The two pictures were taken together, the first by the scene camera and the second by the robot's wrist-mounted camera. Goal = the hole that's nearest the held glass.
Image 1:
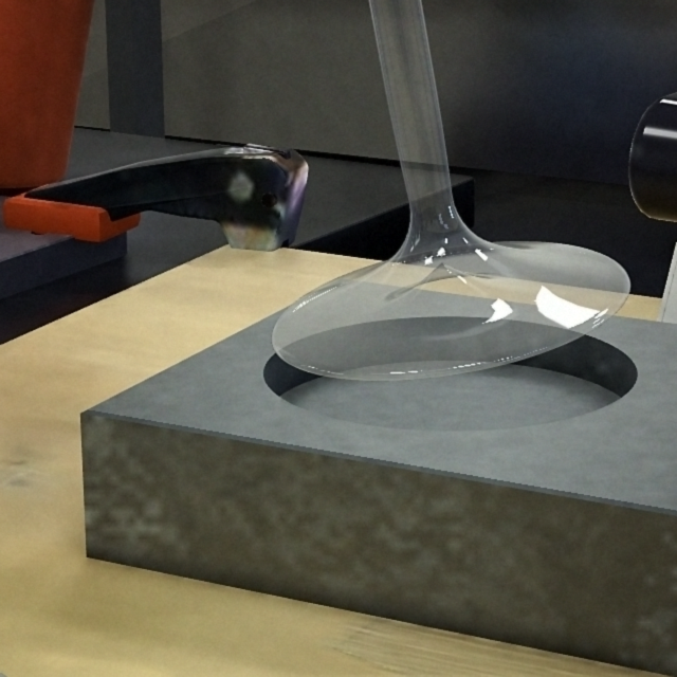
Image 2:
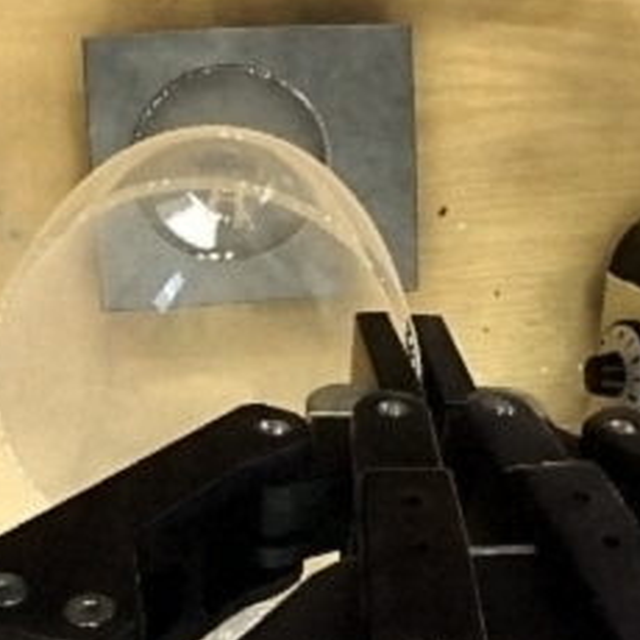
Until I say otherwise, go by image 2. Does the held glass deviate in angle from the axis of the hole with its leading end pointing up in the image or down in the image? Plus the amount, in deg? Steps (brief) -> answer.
Leading end at (231, 164)
50 mm back along its center line: (227, 193)
If it were straight, that would be at (244, 174)
The difference has a component of 18.4 px down in the image
At about 2.87 px/mm, that's 18.4 / 2.87 = 6.4 mm
Its back end leans asin(6.4 / 50) = 7° that way, so its leading end points up in the image
=> 7 deg up

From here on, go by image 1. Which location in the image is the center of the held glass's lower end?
(450, 312)

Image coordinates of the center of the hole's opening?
(449, 369)

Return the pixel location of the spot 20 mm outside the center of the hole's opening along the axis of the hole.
(450, 283)

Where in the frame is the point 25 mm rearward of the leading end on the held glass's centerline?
(431, 205)

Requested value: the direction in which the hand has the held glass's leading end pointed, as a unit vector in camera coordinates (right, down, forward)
[0.17, 0.93, 0.34]

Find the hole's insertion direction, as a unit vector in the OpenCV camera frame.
[0.01, 0.96, 0.29]

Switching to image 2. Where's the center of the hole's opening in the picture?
(228, 163)

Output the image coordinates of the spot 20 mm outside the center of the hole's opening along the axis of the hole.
(233, 167)

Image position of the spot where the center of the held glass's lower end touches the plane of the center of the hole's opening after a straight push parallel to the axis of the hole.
(228, 162)

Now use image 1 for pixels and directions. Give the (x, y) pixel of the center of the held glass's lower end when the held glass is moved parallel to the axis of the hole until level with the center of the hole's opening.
(450, 369)

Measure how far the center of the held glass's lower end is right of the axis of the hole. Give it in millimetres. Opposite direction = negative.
0.1
